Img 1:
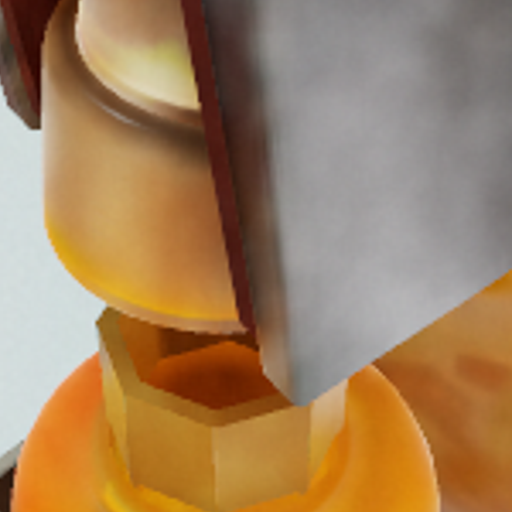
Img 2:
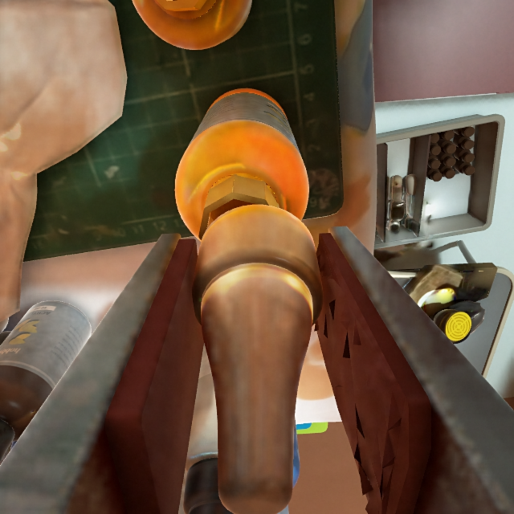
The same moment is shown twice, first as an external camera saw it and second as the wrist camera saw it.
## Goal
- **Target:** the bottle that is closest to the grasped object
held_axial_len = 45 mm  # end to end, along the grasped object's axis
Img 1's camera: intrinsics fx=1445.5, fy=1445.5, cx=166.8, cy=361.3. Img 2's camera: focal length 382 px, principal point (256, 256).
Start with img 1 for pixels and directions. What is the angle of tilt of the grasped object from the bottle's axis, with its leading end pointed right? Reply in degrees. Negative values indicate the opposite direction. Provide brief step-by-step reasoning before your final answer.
Leading end at (210, 212)
10 mm back along its center line: (219, 95)
If it were straight, that would be at (208, 98)
The difference has a component of 11.5 px right
At about 15.95 px/mm, that's 11.5 / 15.95 = 0.7 mm
Its back end leans asin(0.7 / 10) = 4° that way, so its leading end points left
Final answer: -4
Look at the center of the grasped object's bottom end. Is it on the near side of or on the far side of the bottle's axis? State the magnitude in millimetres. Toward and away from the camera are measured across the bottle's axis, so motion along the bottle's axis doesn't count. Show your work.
Img 1: leading end at (210, 212), bottle at (222, 326)
Img 2: leading end at (257, 255), bottle at (239, 231)
Let g be the gap along the axis, d the offset away from img 1's camera, and s the offset to the right in img 1
s ≈ -0.7 mm
In img 1 it looks 7.7 mm out along the axis: 0.66 g + 0.75 d = 7.7
In img 2 it looks 3.8 mm across the axis (right is positive): 0.89 d - 0.47 s = 3.8
Solving: g = 7.2 mm, d = 3.9 mm
Final answer: Far side, 3.9 mm
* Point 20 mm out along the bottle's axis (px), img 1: (219, 105)
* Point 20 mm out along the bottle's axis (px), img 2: (236, 285)
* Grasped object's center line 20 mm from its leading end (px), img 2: (256, 328)
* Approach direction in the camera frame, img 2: [-0.01, -0.51, 0.86]
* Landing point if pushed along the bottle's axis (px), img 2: (257, 237)
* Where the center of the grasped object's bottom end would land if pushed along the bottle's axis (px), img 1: (212, 285)
